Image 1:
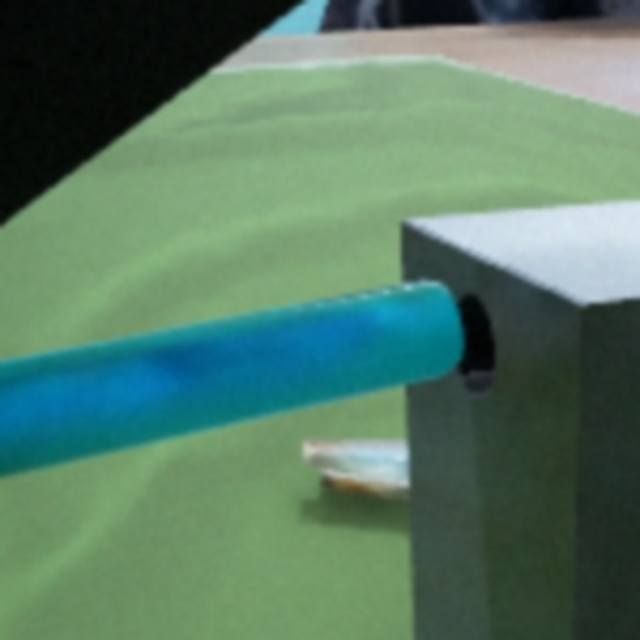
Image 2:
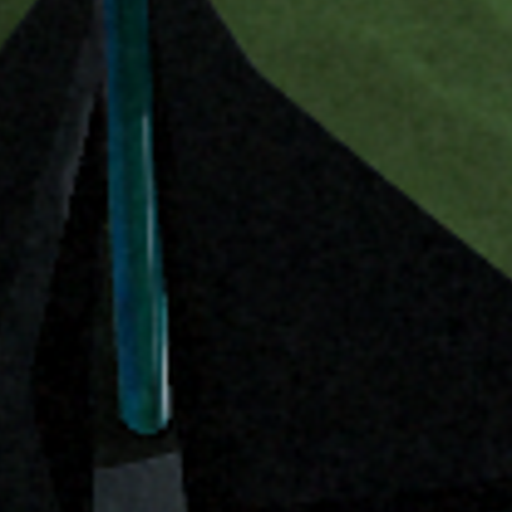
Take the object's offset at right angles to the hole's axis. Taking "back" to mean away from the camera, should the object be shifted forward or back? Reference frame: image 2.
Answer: back
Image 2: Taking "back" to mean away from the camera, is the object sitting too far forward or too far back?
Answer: too far forward
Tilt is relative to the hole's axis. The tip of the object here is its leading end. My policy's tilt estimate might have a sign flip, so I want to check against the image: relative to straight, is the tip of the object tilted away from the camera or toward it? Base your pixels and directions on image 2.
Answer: The tip is tilted toward the camera.
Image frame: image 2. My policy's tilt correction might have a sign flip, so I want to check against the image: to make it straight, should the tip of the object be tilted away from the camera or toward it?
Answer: The tip should be tilted away from the camera.
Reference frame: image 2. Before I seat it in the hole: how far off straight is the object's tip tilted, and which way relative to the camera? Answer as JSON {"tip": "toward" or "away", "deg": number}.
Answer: {"tip": "toward", "deg": 5}
